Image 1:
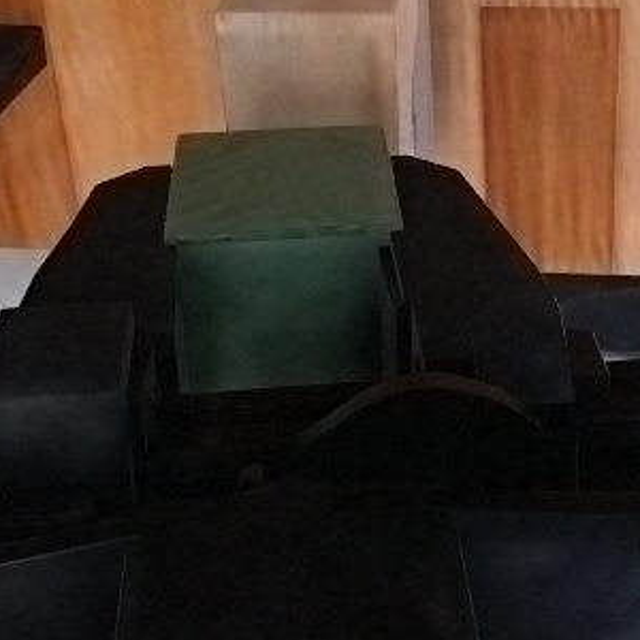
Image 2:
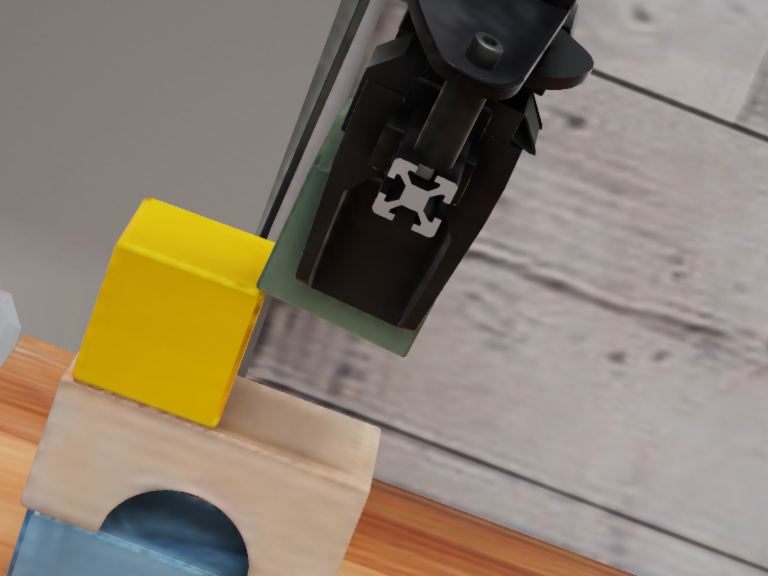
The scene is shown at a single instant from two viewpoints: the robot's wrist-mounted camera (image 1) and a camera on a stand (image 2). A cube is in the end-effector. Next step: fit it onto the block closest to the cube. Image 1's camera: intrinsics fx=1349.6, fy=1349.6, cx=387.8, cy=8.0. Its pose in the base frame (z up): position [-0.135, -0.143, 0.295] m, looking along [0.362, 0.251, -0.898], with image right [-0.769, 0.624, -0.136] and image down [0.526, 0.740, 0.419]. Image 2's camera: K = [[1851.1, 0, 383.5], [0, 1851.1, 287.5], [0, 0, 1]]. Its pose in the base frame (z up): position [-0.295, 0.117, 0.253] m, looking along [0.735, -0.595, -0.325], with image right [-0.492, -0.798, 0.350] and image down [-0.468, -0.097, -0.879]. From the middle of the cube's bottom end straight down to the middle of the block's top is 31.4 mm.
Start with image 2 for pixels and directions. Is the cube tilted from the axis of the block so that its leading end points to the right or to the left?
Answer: left
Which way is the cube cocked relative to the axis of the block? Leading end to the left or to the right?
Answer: left
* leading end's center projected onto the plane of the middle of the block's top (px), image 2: x=289, y=430
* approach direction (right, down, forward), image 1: [0.14, -0.42, 0.90]
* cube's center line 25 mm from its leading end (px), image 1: x=288, y=323
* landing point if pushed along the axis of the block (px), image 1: x=324, y=113
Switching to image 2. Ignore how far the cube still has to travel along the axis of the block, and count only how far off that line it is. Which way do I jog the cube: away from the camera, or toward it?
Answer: away
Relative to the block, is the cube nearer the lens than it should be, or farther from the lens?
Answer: Nearer
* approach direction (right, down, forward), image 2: [-0.35, 0.88, 0.33]
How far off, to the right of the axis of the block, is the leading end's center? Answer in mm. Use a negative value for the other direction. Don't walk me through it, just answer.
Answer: -2
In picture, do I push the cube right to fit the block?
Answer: Yes
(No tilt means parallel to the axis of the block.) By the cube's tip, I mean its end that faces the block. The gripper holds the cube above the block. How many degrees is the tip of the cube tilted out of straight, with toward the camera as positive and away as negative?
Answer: -13°
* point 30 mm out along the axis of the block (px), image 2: x=355, y=292
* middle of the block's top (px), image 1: x=308, y=101
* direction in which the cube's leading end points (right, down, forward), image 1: [-0.09, -0.35, 0.93]
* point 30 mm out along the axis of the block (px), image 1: x=268, y=204
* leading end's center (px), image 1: x=284, y=222
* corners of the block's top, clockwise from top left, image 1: x=210, y=11, x=394, y=14, x=403, y=188, x=229, y=182
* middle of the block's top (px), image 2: x=301, y=428
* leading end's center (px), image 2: x=346, y=285
